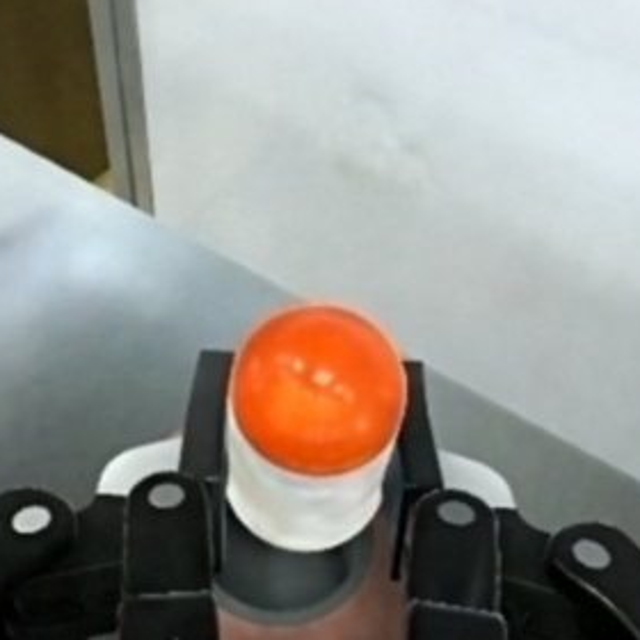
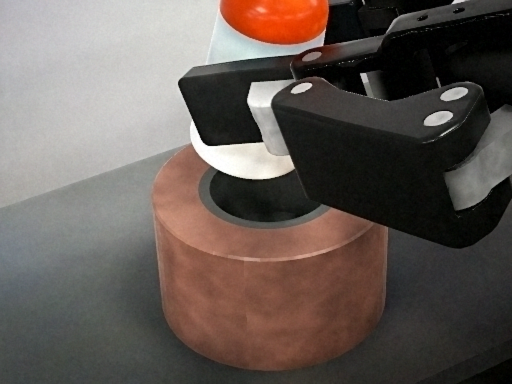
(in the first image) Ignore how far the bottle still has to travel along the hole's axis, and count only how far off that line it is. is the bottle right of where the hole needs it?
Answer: yes

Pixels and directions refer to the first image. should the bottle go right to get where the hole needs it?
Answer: no

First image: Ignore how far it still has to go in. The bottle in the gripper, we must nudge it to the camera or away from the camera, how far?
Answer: To the camera, 9.6 mm.

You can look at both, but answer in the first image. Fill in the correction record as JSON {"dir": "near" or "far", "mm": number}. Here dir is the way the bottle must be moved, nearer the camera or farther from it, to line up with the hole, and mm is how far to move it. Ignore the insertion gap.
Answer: {"dir": "near", "mm": 9.6}

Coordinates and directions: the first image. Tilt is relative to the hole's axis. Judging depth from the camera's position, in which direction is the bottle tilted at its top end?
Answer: Toward the camera's position

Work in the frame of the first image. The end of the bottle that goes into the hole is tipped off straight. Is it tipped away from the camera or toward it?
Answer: away

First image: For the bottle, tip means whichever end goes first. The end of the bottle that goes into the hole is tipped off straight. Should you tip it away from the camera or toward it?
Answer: toward
